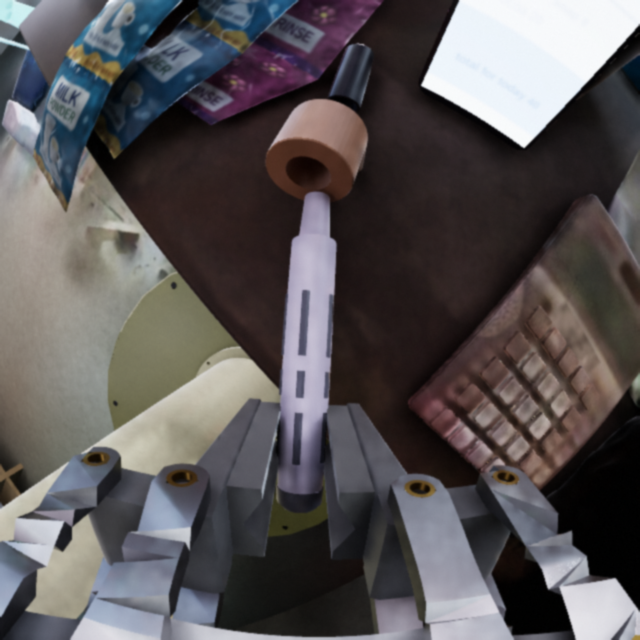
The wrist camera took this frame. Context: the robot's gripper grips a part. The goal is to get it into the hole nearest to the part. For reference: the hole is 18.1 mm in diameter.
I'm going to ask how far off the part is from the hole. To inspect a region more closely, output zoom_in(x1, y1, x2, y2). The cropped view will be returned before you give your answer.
zoom_in(150, 40, 410, 300)
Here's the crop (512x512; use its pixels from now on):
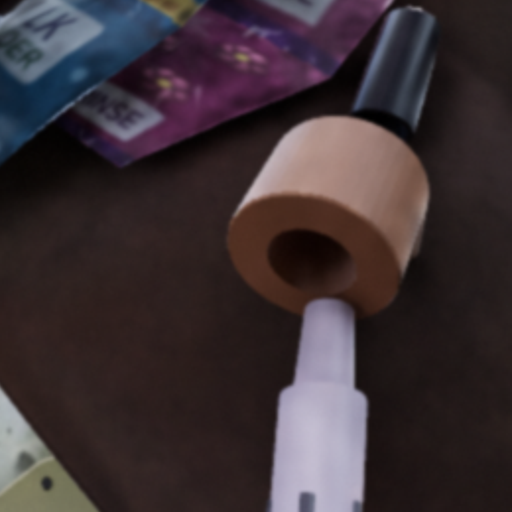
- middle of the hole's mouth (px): (311,263)
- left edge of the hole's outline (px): (267,246)
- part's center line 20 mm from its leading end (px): (323,399)
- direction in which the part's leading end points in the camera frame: [0.06, -0.99, 0.15]
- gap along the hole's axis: 2 mm
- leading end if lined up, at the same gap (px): (308,269)
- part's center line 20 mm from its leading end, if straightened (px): (299,388)
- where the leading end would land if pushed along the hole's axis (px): (332,304)
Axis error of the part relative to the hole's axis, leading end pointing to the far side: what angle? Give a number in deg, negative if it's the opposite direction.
-6
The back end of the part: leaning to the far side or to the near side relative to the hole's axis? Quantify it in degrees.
6° to the far side
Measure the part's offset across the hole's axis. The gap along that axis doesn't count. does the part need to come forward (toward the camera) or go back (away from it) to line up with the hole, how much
forward, 10 mm
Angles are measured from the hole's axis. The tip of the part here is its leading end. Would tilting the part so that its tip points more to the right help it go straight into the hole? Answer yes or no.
yes
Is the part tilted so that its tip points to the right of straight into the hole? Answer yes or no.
no
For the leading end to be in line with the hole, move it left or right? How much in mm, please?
7 mm left
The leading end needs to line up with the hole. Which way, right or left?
left
